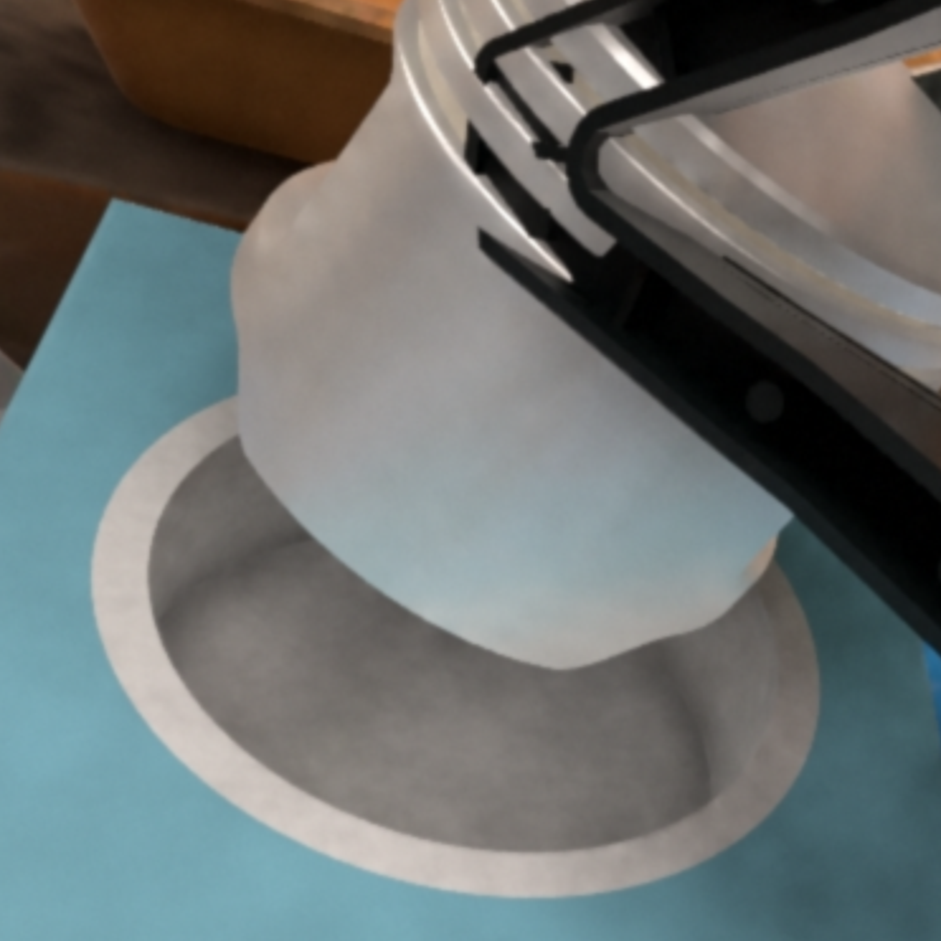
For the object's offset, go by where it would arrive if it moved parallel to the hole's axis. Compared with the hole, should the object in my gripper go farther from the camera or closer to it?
It should go closer to the camera.

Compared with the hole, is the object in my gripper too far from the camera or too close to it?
It's too far from the camera.

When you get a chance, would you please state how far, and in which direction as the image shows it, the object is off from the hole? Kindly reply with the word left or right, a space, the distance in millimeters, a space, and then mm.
left 4.8 mm

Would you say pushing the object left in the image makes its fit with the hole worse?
Yes

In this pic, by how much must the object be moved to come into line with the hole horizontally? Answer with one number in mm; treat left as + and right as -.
-4.8 mm

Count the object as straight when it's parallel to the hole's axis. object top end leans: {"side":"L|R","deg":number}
{"side":"R","deg":17}

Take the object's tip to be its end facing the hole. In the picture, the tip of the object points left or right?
left

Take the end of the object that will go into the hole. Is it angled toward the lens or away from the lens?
Toward the lens

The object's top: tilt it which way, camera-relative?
Toward the camera.

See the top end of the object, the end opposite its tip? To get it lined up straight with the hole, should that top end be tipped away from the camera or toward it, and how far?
Toward the camera, 4 degrees.
